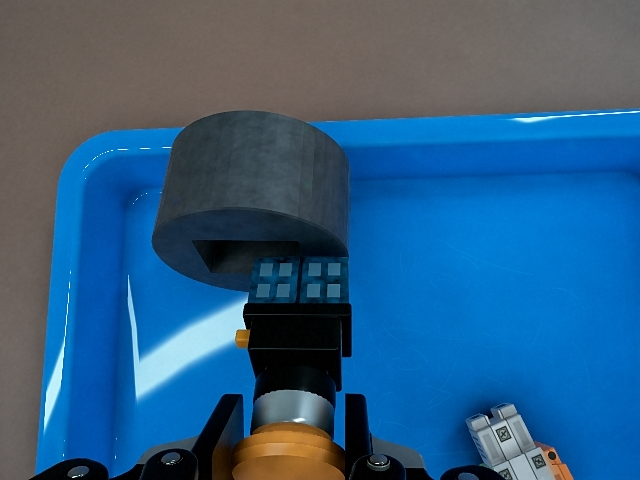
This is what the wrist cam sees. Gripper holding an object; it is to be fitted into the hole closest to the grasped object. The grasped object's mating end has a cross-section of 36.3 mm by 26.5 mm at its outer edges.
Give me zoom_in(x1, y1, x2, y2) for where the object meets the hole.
zoom_in(130, 110, 500, 480)
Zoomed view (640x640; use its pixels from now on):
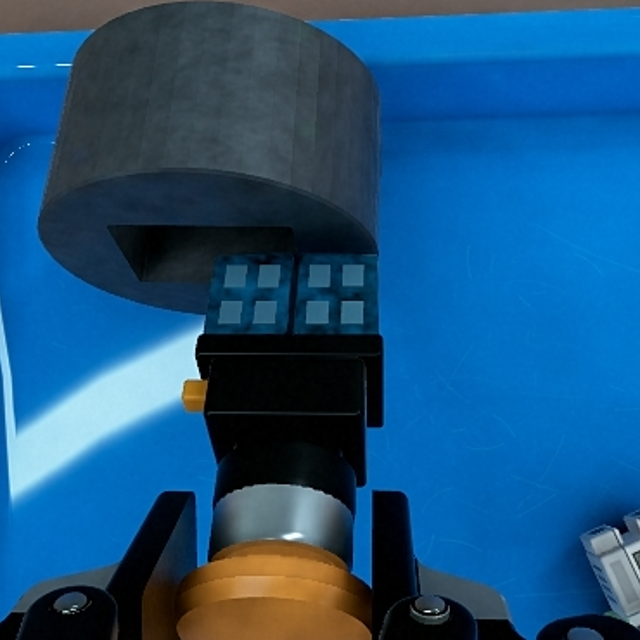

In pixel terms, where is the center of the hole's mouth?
(210, 256)

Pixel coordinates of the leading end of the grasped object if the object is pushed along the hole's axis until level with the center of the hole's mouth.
(302, 262)

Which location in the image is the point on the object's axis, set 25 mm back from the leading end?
(294, 367)

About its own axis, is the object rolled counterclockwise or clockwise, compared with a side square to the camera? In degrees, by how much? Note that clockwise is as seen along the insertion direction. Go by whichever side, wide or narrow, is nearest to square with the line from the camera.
6.8° counterclockwise

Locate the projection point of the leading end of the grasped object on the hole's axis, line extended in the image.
(209, 268)

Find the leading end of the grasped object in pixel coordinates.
(301, 275)

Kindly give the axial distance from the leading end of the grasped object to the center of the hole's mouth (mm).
3.1

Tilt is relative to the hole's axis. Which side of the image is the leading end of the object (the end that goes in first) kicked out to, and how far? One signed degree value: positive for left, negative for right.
-1.6°

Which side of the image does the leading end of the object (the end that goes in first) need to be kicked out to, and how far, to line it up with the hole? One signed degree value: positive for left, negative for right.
1.6°

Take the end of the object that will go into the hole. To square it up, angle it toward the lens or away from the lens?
Toward the lens

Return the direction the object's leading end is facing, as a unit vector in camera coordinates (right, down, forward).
[0.04, -0.72, 0.69]
